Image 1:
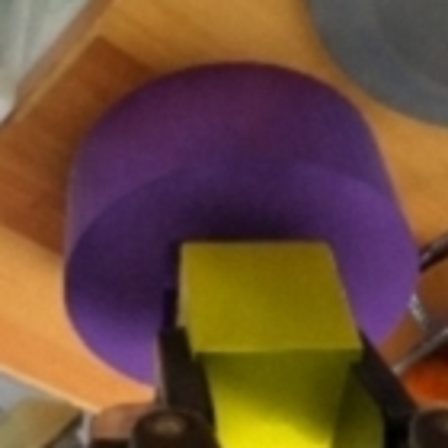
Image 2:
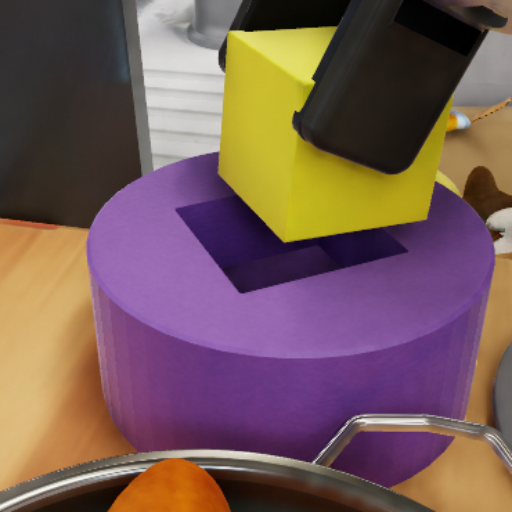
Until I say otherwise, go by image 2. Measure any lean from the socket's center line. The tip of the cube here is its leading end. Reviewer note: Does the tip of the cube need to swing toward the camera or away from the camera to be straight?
The tip needs to swing 2° away from the camera.
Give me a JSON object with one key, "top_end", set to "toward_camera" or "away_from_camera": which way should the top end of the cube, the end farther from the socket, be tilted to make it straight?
{"top_end": "toward_camera"}
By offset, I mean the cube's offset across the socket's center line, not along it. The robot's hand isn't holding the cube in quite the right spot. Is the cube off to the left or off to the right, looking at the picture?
It's off to the right.
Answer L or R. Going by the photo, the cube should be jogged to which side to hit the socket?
L
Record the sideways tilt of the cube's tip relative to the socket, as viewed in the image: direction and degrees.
Left, 4°
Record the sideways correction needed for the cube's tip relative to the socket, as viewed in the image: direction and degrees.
Right, 4°
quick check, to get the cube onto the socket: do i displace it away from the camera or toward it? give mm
toward the camera, 3 mm
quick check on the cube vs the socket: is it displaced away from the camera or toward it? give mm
away from the camera, 3 mm
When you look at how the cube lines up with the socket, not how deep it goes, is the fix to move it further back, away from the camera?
No
